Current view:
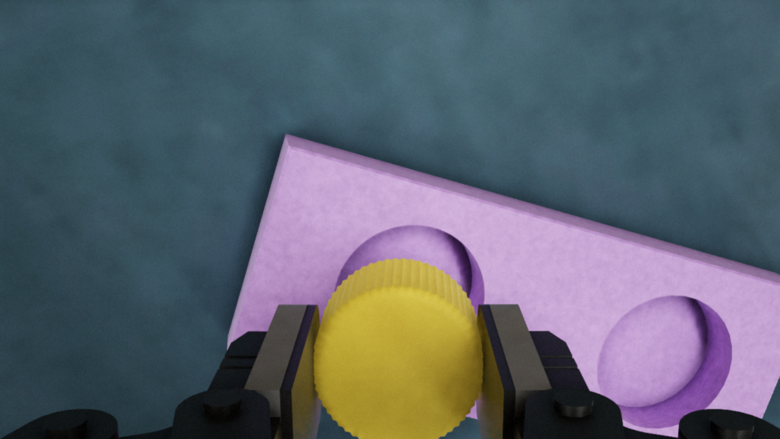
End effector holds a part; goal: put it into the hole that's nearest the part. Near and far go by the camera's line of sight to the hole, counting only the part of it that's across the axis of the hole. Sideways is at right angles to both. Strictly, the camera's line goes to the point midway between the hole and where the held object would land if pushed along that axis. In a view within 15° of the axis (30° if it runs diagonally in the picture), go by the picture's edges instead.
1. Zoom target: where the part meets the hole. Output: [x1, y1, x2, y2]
[170, 39, 570, 439]
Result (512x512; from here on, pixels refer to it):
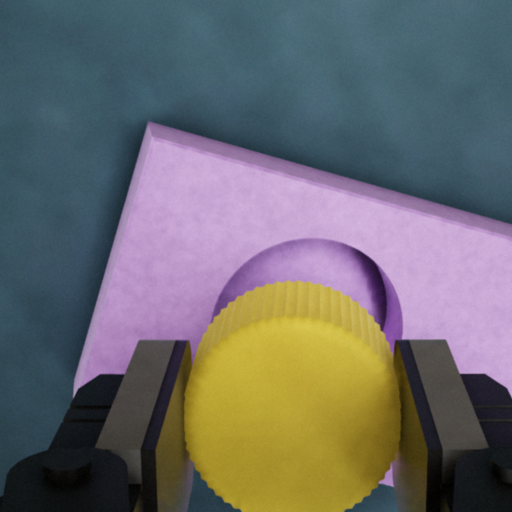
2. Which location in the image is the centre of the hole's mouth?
(307, 333)
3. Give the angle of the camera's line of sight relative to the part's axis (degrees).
19°
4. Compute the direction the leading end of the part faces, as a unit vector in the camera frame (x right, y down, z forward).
[0.03, -0.21, 0.98]
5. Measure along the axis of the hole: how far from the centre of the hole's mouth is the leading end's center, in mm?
21 mm
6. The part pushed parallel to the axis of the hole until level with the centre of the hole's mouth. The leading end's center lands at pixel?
(273, 329)
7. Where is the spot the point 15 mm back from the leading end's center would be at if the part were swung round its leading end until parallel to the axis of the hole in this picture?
(312, 418)
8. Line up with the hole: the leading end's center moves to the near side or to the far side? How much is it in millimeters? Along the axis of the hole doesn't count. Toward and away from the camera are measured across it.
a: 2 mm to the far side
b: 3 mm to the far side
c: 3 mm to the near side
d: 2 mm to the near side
b
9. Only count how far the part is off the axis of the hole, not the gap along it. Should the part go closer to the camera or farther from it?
Farther
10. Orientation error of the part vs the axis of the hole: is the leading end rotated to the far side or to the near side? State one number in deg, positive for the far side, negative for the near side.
6
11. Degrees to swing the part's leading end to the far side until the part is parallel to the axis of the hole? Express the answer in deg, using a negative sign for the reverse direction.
-6
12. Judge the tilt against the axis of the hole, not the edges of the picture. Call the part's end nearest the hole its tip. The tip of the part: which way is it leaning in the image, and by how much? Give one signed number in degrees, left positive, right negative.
-9°
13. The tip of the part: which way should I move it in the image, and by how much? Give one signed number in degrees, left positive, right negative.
9°
